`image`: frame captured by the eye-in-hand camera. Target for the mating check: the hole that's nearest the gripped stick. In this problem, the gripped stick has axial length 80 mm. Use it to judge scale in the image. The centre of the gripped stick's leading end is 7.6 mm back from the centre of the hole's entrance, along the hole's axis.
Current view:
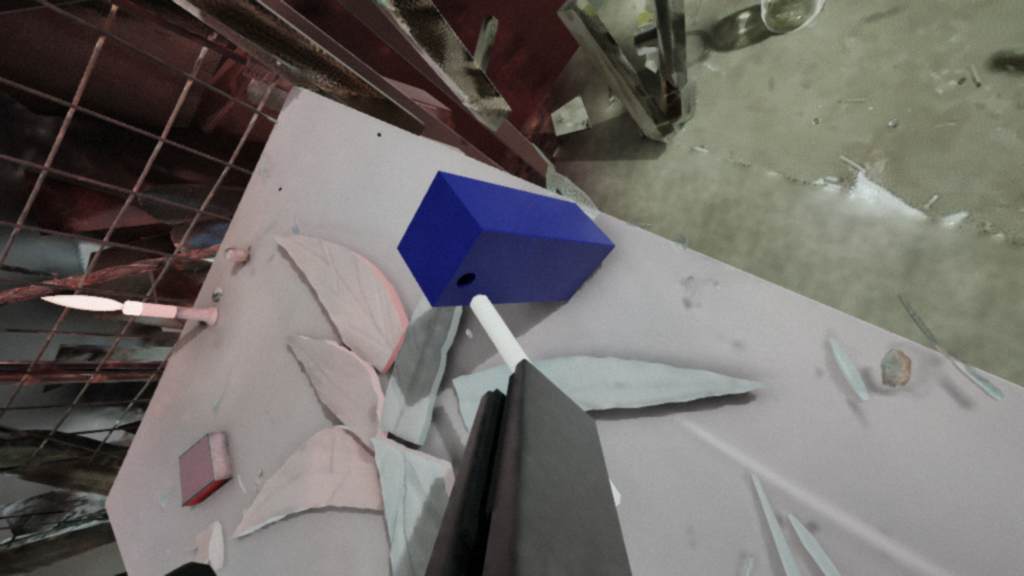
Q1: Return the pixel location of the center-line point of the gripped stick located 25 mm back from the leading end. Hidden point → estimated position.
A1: (511, 352)
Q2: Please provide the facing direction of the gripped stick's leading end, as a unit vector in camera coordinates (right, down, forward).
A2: [-0.51, -0.72, 0.47]
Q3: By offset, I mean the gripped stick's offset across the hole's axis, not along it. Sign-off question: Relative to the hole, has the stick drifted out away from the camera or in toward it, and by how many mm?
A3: Out away from the camera, 2.2 mm
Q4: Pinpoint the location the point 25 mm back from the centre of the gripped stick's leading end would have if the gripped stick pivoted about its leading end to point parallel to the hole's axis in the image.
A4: (512, 352)
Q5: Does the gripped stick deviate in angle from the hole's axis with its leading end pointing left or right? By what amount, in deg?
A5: right, 0.5°
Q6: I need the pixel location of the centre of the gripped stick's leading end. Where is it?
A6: (476, 298)
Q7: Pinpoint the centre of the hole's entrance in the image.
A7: (466, 280)
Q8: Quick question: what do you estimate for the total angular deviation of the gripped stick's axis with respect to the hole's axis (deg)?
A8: 0.6°
